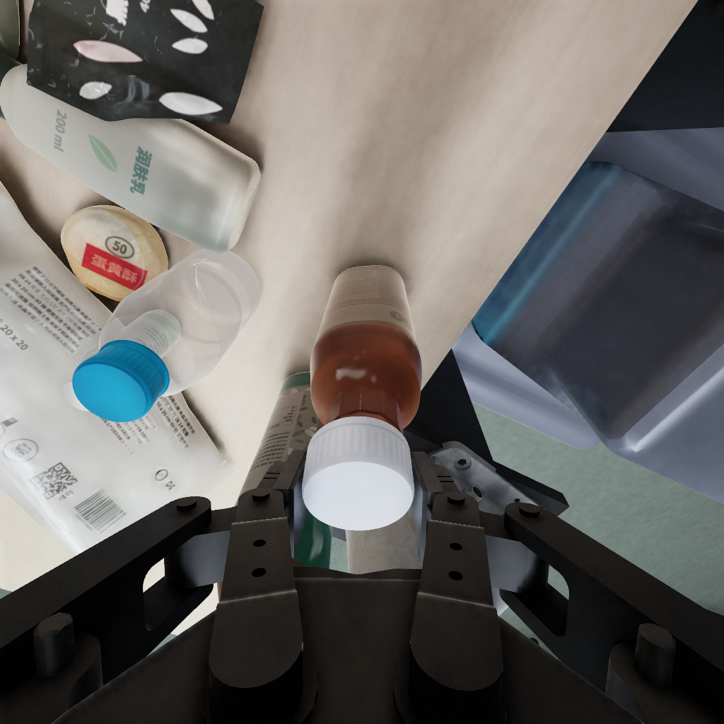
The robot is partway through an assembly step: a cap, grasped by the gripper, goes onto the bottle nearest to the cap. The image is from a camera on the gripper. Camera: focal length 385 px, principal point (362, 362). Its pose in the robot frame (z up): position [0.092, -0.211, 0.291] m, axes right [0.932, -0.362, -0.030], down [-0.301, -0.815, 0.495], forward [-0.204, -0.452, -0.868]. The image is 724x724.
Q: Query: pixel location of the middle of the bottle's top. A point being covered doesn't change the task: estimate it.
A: (363, 441)
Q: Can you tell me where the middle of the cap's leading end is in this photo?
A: (358, 452)
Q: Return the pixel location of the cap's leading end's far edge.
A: (357, 484)
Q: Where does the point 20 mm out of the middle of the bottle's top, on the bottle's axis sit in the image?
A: (361, 478)
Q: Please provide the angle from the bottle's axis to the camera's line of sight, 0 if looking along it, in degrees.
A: 41 degrees
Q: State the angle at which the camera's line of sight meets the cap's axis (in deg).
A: 47 degrees
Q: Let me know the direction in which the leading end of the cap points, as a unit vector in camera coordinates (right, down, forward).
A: [0.01, -0.56, 0.83]
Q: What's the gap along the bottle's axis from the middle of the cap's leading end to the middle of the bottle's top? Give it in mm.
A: 10.3 mm
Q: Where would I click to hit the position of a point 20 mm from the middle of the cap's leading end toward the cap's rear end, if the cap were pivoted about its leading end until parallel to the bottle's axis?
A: (356, 493)
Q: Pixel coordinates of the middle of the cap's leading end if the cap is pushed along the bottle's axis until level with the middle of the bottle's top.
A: (359, 434)
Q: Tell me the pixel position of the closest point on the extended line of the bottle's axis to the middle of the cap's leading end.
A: (362, 459)
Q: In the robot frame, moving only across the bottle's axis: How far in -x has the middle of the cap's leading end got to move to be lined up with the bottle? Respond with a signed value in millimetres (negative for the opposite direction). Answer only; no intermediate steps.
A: 0.1
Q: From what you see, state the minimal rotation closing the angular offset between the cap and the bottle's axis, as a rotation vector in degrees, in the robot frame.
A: [-5, 0, 0]
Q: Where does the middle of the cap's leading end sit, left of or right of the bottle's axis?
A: left
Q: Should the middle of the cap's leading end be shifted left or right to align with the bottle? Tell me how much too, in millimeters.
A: right, 1.6 mm
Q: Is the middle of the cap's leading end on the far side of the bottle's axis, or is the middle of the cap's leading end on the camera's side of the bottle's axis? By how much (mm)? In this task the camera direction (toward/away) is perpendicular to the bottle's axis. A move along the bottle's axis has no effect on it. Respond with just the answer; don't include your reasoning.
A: camera's side, 3.9 mm
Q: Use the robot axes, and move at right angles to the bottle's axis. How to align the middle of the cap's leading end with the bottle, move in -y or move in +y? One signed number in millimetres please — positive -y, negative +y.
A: 4.2
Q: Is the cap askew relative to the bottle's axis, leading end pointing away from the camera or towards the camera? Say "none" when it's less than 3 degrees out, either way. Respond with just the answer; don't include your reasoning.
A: towards
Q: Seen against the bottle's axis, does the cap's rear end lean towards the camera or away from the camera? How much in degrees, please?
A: away, 4 degrees
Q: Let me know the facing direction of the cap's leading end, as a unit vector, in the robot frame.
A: [0.01, 0.08, -1.00]
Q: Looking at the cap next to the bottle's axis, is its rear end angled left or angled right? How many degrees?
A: right, 2 degrees
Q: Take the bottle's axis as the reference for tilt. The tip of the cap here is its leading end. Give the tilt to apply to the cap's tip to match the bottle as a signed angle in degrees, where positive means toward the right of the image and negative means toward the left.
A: +2°
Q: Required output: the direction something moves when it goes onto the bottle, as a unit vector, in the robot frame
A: [0.00, 0.00, -1.00]
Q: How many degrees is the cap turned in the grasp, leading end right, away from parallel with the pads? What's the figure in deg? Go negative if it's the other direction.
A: 0
